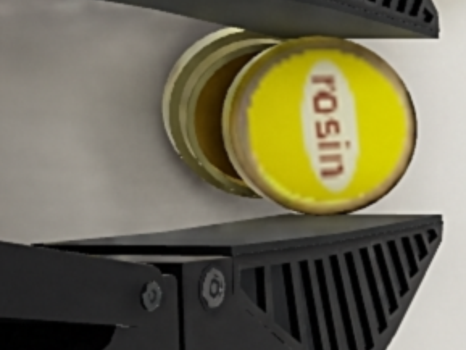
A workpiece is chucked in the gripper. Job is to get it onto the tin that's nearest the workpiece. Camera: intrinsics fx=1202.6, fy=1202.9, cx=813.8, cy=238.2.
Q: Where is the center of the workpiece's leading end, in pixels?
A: x=317, y=126

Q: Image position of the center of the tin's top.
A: x=272, y=121

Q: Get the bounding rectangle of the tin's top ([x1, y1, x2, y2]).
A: [185, 42, 353, 197]

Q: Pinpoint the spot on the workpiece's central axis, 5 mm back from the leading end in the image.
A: x=324, y=126

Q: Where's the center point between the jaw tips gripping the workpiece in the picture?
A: x=362, y=126

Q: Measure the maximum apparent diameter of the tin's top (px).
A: 169

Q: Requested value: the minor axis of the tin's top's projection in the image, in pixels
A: 155

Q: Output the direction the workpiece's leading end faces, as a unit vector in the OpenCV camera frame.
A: [-0.57, -0.06, 0.82]

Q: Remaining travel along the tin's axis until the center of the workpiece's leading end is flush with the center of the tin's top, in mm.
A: 4.7 mm

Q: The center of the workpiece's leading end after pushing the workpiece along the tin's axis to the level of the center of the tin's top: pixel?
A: x=310, y=122

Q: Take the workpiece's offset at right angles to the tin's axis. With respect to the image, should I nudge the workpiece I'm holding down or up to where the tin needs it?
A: up

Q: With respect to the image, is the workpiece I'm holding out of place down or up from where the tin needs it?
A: down

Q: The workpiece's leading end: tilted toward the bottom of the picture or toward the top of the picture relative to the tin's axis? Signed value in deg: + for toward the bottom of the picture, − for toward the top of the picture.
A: +11.0

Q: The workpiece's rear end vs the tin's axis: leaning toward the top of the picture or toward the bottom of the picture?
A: Up

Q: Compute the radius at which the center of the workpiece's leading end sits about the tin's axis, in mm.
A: 6.2
